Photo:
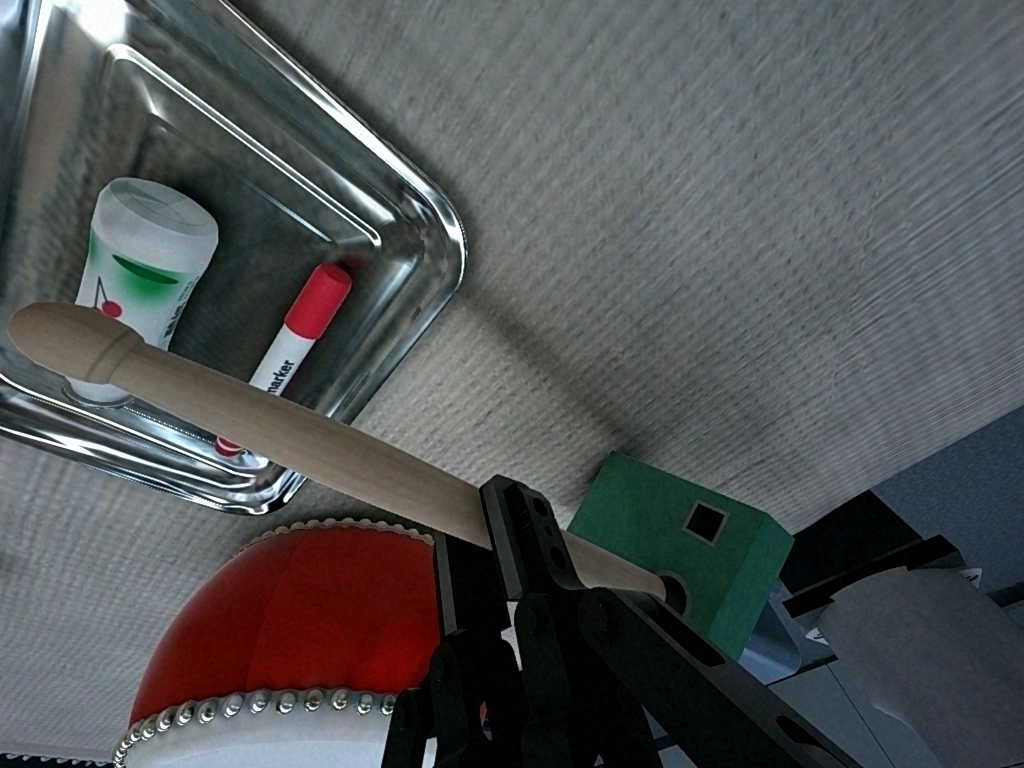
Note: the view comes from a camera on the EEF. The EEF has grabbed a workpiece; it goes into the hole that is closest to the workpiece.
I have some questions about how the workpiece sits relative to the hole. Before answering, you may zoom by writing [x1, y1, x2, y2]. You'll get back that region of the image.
[570, 530, 720, 680]
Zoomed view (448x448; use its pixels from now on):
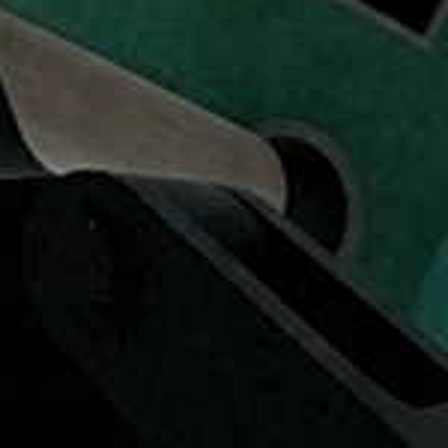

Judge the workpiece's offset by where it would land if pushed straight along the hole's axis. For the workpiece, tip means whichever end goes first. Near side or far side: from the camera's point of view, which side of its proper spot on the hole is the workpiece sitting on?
Far side

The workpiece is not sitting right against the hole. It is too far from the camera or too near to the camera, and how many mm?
Too far from the camera, by 3.4 mm.

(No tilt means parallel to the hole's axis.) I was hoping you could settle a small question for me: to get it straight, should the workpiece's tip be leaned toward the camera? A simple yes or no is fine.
Yes

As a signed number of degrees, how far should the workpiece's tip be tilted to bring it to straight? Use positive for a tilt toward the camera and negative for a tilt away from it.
+5°

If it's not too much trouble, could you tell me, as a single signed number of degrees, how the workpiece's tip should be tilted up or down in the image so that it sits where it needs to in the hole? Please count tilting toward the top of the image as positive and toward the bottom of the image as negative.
-3°

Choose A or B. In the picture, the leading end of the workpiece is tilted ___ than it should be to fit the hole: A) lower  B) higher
B
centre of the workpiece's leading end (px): [243, 186]
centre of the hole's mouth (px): [285, 203]
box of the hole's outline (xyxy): [228, 136, 346, 276]
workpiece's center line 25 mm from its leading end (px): [166, 152]
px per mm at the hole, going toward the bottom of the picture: 6.2
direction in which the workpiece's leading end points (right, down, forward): [0.69, 0.51, 0.52]
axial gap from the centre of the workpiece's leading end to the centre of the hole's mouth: 7.3 mm
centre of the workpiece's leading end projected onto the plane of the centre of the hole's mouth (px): [266, 199]
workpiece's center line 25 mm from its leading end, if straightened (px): [158, 139]
